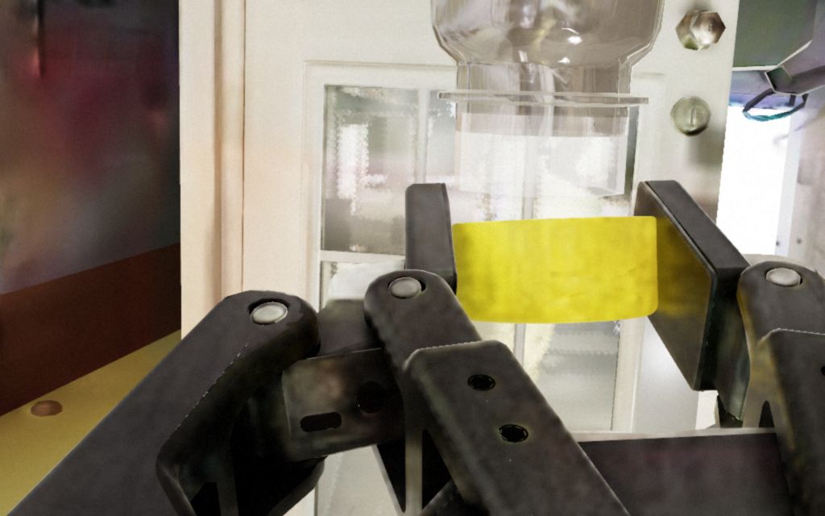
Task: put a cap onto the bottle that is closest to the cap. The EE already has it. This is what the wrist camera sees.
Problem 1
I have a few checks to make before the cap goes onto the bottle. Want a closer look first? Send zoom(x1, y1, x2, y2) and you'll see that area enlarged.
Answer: zoom(400, 40, 730, 370)
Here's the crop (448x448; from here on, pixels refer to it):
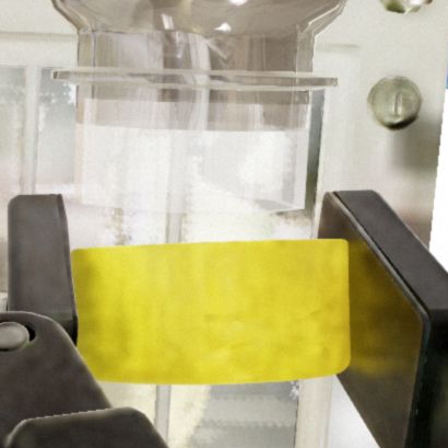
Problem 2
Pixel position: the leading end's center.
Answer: (207, 244)
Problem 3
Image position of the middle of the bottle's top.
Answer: (185, 203)
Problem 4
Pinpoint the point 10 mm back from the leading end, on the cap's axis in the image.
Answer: (209, 324)
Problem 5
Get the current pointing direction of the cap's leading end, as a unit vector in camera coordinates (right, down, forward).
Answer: [-0.03, -1.00, -0.02]
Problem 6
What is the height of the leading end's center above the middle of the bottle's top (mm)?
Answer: 5
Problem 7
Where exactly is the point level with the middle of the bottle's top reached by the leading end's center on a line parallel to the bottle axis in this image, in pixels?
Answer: (209, 204)
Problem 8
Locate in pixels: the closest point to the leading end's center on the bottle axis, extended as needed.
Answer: (183, 243)
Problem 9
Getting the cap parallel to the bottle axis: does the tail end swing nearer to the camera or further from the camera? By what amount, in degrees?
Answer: 8° further
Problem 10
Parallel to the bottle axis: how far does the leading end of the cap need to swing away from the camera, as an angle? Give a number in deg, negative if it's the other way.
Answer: -8
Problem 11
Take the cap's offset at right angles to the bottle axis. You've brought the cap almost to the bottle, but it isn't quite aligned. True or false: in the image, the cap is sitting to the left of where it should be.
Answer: False
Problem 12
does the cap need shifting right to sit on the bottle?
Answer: no
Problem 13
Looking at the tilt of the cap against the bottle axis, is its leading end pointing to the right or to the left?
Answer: Left
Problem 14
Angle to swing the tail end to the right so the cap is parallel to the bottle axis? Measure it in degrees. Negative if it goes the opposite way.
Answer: -5
